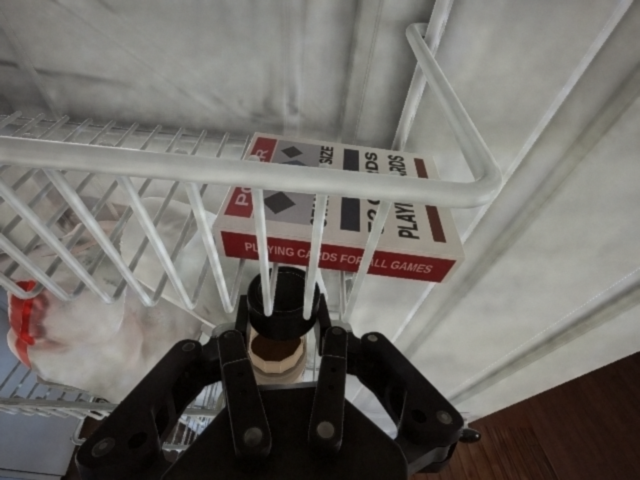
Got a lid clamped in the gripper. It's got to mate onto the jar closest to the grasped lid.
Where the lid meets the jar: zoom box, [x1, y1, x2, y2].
[210, 240, 350, 380]
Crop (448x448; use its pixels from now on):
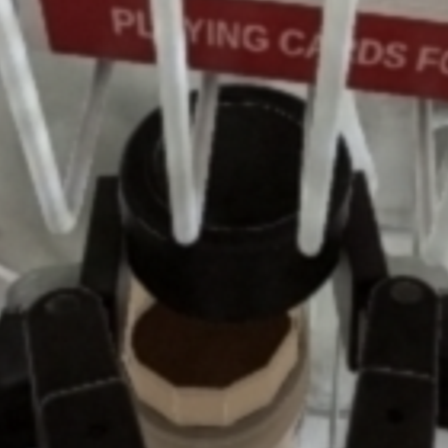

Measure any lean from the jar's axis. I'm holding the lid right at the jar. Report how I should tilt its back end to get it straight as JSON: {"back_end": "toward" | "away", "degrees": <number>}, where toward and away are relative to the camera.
{"back_end": "toward", "degrees": 10.7}

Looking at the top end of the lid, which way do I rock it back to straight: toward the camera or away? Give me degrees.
Toward the camera, 10.7°

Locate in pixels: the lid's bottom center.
(235, 229)

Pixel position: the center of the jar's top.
(209, 302)

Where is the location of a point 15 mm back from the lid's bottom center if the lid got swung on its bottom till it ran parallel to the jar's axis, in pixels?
(235, 189)

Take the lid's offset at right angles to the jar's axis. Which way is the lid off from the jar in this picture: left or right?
right

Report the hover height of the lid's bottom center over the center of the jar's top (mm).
12

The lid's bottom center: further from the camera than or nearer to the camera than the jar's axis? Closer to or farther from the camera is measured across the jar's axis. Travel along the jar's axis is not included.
further

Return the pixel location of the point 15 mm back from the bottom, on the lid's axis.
(236, 177)

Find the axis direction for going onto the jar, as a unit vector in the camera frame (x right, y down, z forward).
[-0.09, 0.68, 0.73]

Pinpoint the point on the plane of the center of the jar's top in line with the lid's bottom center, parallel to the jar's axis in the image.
(235, 257)

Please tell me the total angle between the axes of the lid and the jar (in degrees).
10.8
